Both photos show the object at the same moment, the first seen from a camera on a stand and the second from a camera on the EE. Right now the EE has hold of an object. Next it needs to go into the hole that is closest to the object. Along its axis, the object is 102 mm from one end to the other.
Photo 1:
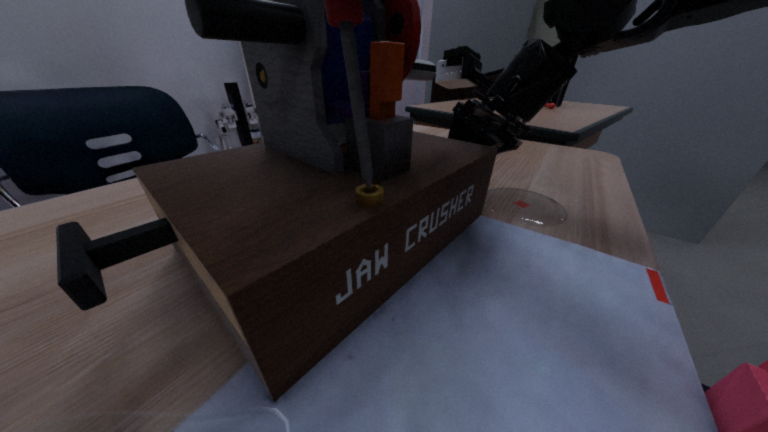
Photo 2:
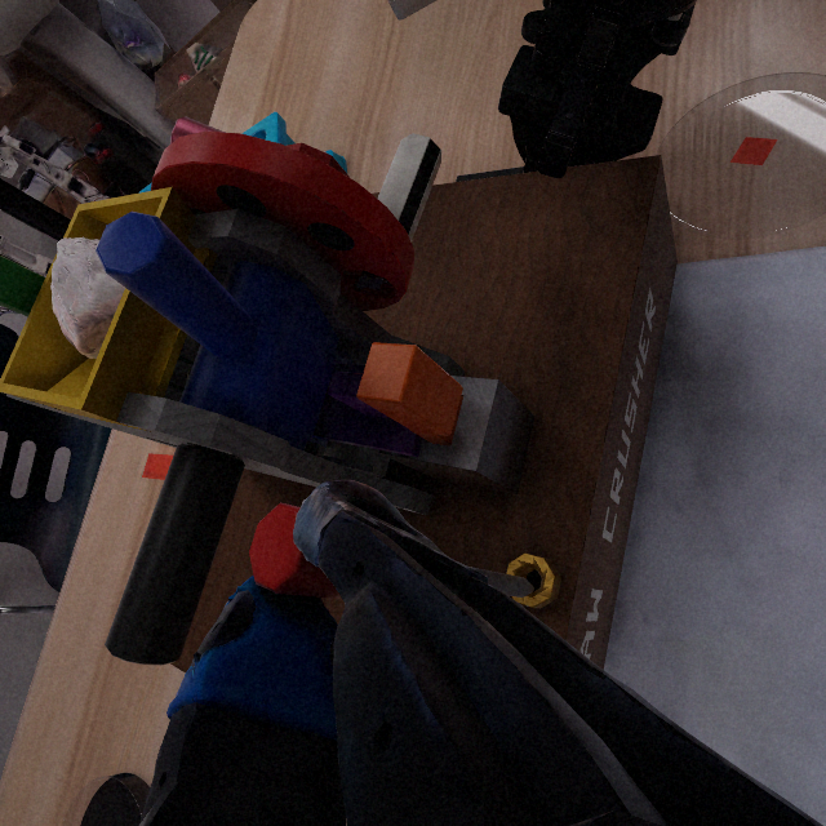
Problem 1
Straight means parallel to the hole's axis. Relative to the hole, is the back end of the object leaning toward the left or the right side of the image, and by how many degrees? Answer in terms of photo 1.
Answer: Toward the left side, 7 degrees
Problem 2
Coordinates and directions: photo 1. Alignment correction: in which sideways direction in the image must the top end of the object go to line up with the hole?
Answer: Right
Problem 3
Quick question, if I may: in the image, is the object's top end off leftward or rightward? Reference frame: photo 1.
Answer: It is off 7° leftward.
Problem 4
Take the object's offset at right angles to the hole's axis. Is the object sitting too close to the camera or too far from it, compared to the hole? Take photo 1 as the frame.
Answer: Too close
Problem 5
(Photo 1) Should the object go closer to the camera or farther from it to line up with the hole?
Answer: Farther
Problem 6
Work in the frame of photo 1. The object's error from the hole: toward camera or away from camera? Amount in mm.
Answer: Toward camera, 3.2 mm.
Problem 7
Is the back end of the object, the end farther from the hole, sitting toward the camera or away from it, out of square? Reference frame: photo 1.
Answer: Away from it
